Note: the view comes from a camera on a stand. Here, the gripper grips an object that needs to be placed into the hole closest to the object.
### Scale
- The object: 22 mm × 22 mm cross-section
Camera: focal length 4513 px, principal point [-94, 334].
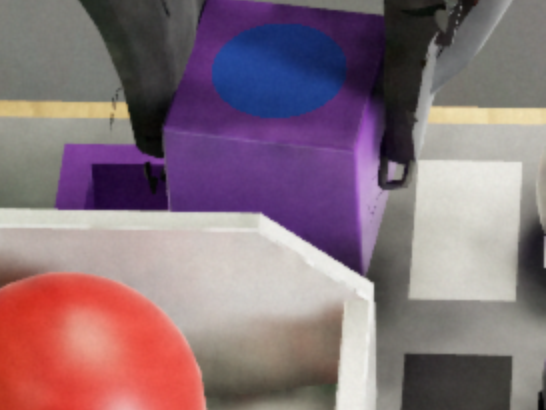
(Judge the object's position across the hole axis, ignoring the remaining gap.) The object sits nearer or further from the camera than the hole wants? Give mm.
Nearer, 2.8 mm.
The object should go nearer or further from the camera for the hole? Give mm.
Further, 2.8 mm.
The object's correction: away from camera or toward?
Away from the camera.
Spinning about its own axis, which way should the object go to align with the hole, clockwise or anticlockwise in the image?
It should go anticlockwise.
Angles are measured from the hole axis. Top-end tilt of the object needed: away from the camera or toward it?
The top end needs tilting 5° away from the camera.
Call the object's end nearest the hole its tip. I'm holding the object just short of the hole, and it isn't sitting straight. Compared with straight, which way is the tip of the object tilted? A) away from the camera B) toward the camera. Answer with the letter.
A
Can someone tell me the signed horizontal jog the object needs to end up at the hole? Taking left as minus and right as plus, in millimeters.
-11.6 mm
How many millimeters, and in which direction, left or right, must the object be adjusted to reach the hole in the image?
11.6 mm, left
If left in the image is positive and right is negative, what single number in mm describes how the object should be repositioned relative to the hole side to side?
+11.6 mm
